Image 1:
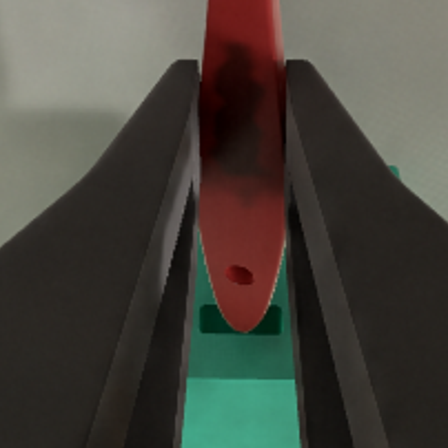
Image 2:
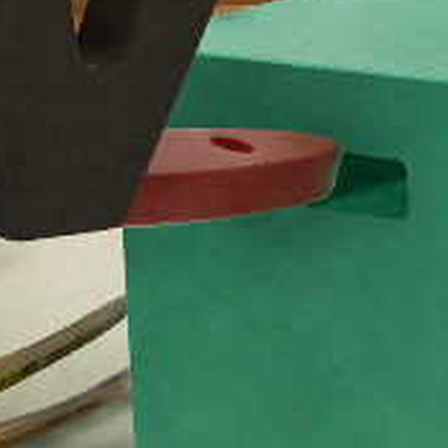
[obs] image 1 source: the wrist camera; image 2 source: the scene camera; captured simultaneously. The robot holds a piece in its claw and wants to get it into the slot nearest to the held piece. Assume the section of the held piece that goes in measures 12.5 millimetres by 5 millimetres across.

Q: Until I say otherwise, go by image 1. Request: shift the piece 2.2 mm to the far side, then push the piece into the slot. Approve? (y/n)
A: No. Swing the piece's rear end 8.3 degrees to the far side, pivoting on its leading end. Twist it 14.1 degrees counterclockwise, as seen from its rear end. Then make that move, and slide it straight in.

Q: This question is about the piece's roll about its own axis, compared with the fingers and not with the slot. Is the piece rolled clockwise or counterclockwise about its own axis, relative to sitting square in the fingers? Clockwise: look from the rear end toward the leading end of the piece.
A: Clockwise

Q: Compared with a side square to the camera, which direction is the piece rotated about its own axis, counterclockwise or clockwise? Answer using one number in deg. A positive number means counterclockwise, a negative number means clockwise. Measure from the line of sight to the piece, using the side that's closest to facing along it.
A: -13.9
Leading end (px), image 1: (243, 319)
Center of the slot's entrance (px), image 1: (240, 319)
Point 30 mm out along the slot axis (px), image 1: (241, 169)
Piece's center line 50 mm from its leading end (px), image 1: (242, 79)
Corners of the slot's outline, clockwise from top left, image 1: (199, 304), (282, 305), (283, 335), (198, 333)
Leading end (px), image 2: (330, 164)
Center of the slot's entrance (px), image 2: (354, 183)
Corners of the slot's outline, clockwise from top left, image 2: (299, 147), (406, 160), (409, 220), (302, 206)
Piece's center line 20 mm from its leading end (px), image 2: (184, 173)
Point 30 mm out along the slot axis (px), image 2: (131, 246)
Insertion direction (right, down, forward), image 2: [0.63, -0.18, 0.76]
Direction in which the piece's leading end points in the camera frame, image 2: [0.62, -0.04, 0.78]
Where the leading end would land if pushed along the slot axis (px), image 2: (349, 159)
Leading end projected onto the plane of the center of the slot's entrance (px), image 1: (243, 331)

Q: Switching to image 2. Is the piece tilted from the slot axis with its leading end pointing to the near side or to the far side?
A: Far side

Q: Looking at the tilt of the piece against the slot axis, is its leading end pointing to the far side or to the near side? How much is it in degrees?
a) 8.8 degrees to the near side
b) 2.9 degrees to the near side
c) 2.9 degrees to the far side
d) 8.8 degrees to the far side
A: c

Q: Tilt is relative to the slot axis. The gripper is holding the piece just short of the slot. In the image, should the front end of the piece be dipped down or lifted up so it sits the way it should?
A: up
